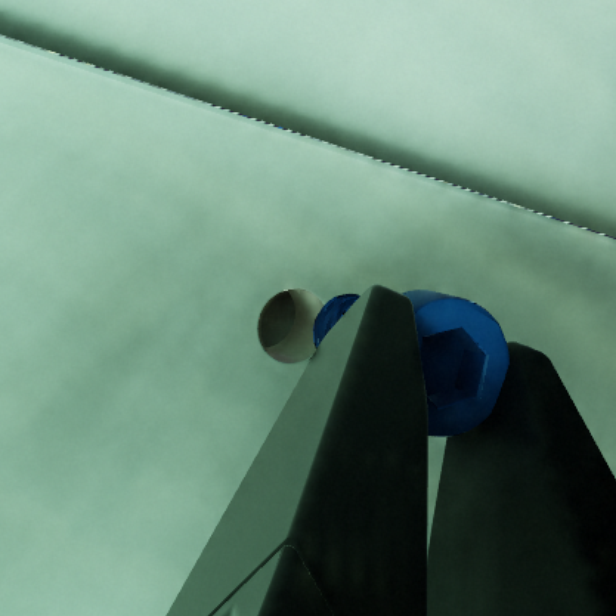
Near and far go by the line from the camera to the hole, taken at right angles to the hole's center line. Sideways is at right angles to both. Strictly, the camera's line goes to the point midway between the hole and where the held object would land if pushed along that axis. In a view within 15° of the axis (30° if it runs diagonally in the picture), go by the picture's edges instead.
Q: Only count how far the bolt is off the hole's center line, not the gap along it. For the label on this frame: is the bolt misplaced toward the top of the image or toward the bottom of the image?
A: Top

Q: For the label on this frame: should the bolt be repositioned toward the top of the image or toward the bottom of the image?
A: Bottom

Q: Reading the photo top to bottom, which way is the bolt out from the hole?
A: Toward the top
